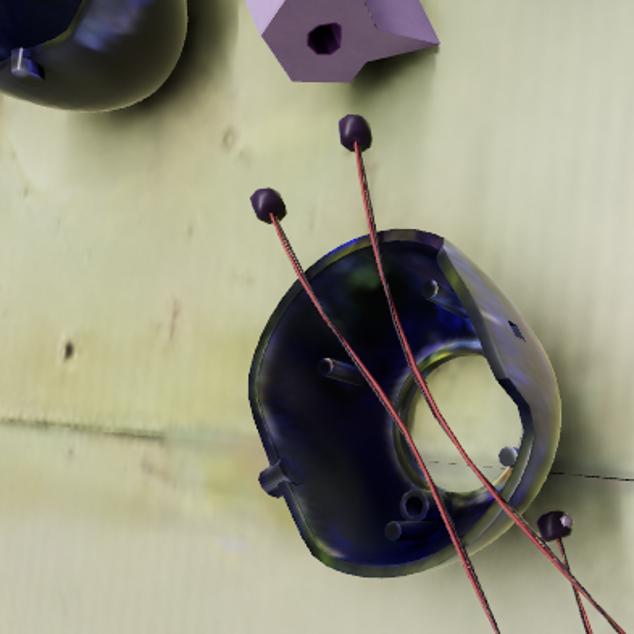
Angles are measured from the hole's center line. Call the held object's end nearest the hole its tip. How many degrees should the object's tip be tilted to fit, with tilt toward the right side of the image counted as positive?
-6°
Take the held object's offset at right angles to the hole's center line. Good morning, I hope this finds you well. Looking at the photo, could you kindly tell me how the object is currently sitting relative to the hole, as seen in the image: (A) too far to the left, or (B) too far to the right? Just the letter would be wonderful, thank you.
B
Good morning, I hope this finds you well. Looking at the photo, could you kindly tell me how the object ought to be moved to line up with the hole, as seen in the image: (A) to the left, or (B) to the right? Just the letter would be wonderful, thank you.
A
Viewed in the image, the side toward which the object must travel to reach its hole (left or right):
Left
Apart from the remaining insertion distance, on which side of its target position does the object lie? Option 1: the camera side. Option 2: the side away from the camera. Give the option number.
2
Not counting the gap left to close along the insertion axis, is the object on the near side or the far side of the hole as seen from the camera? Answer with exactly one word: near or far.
far
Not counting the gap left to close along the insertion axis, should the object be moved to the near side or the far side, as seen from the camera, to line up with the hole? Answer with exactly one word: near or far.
near
